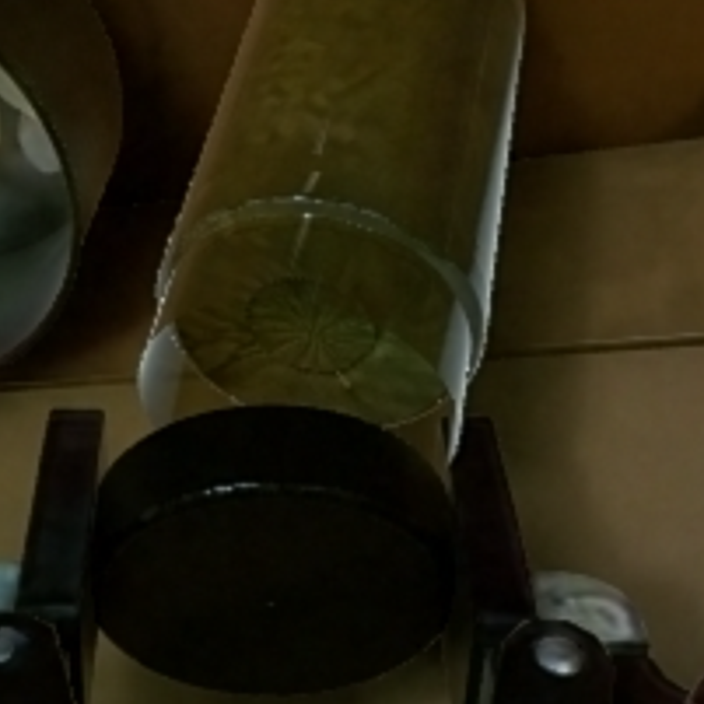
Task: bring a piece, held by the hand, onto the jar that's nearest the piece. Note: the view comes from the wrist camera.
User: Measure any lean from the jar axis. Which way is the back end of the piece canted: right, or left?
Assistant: It's canted right.
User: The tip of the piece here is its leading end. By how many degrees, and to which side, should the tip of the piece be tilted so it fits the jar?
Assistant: 12° to the right
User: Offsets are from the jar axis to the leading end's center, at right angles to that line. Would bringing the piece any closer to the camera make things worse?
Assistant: No
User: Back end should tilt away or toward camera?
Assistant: away
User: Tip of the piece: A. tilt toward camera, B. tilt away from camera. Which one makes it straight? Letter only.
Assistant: A
